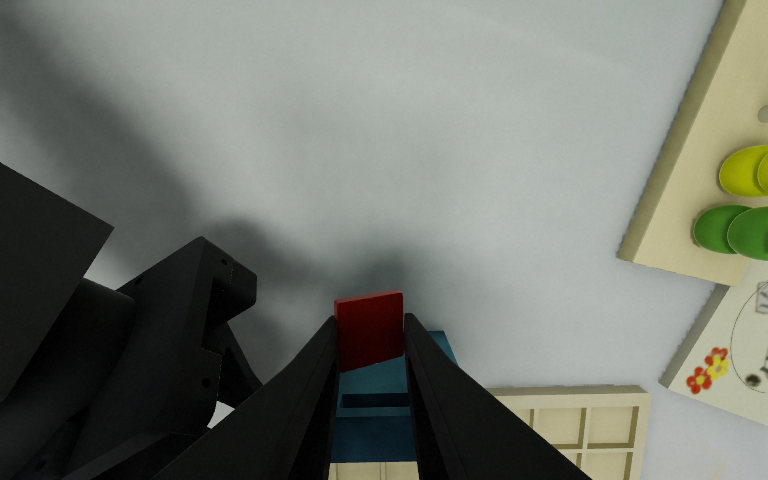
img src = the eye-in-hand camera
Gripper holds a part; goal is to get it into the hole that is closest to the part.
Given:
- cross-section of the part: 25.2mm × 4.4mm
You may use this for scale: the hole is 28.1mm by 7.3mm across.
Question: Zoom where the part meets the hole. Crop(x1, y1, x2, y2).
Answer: crop(240, 250, 420, 430)
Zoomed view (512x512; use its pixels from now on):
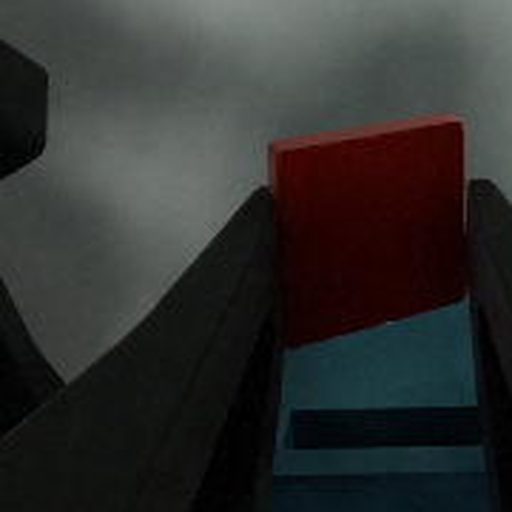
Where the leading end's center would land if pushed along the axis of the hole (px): x=379, y=429
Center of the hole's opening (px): x=391, y=427
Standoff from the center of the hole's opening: 16.1 mm
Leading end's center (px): x=374, y=318
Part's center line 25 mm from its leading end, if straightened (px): x=366, y=134
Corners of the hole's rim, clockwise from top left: x=290, y=410, x=493, y=405, x=499, y=445, x=281, y=449
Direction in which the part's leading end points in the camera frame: [0.02, 0.99, 0.13]
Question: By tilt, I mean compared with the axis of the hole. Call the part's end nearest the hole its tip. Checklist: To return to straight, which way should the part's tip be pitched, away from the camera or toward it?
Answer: The tip should be pitched 1.9° away from the camera.
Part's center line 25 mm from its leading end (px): x=369, y=132
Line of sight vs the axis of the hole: 51.2 degrees
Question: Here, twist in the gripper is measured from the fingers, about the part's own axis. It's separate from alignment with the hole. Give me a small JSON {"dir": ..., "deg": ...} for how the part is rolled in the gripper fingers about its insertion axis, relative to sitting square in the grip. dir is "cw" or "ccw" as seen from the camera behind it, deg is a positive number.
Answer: {"dir": "ccw", "deg": 23.7}
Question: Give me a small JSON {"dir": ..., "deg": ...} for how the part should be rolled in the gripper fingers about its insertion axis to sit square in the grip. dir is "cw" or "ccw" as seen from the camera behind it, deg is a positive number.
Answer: {"dir": "cw", "deg": 23.7}
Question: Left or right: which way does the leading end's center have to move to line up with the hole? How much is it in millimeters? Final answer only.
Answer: Right, 1.6 mm
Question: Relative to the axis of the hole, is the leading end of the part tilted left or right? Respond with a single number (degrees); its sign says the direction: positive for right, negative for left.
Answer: -0.7
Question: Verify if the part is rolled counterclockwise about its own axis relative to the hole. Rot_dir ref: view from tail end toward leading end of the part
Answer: Yes
